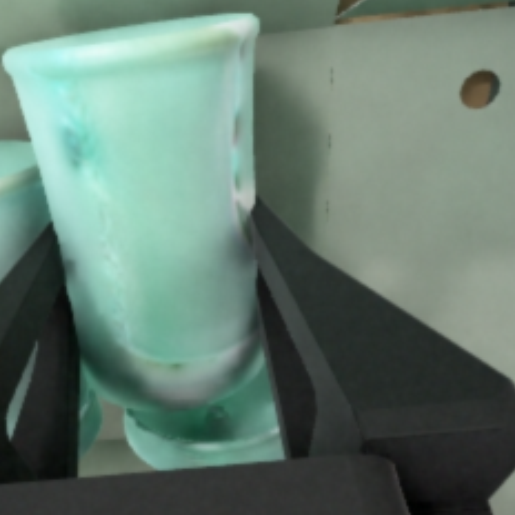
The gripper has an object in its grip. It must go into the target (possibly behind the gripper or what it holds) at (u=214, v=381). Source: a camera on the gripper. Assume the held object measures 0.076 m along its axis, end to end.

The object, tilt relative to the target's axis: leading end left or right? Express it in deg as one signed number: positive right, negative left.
+1
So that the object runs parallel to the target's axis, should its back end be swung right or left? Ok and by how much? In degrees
right, 1°
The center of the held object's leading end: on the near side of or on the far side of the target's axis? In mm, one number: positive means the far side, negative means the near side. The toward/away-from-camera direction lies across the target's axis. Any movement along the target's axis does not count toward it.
-4
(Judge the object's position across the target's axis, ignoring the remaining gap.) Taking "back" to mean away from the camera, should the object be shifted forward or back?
back
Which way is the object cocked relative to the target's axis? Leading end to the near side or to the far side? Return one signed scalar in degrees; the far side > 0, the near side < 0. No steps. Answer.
+1
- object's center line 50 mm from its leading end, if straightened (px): [151, 160]
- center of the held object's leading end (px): [173, 352]
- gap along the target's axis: 13 mm
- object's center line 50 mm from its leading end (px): [146, 162]
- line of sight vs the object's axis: 57°
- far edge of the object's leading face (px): [171, 308]
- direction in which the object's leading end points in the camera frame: [0.13, 0.88, 0.46]
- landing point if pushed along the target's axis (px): [178, 393]
